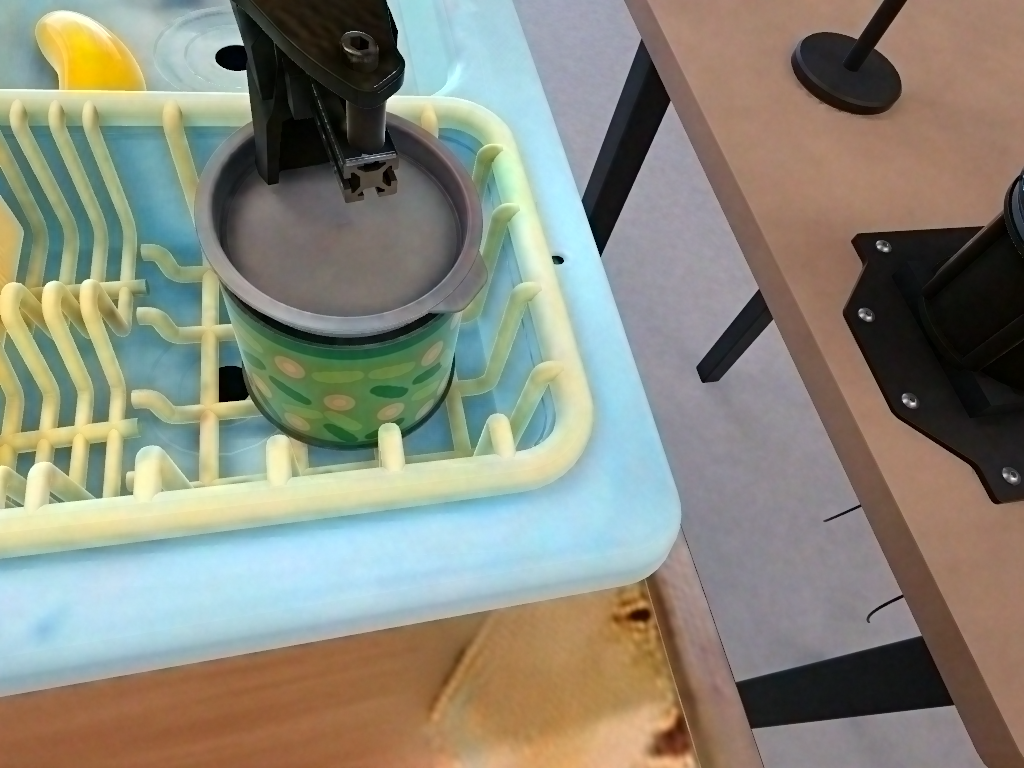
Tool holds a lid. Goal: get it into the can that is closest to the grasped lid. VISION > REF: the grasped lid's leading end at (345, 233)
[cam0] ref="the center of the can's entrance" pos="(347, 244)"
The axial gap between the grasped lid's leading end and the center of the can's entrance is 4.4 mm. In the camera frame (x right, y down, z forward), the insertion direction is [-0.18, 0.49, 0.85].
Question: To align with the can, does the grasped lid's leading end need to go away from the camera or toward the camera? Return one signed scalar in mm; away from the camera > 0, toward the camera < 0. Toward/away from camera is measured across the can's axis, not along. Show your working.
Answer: Bottom at (345, 233), can at (347, 244)
Gap along the axis ≈ 4.4 mm
Pushed straight in, it lands at (346, 245)
Its miss has a component of 1.1 px toward the camera
Scale that way ≈ 3.06 px/mm
Offset = 1.1 / 3.06 = 0.4 mm
Answer: 0.4

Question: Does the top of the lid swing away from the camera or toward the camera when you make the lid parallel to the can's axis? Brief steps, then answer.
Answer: If it were straight, the lid would be seen about 42° from end-on
It's seen about 36° from end-on
Its top leans 42 - 36 = 6° toward the camera, so its bottom points away from the camera
Answer: away
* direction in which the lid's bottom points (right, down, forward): [-0.20, 0.41, 0.89]
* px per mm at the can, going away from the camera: 3.1
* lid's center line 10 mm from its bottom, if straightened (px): (344, 204)
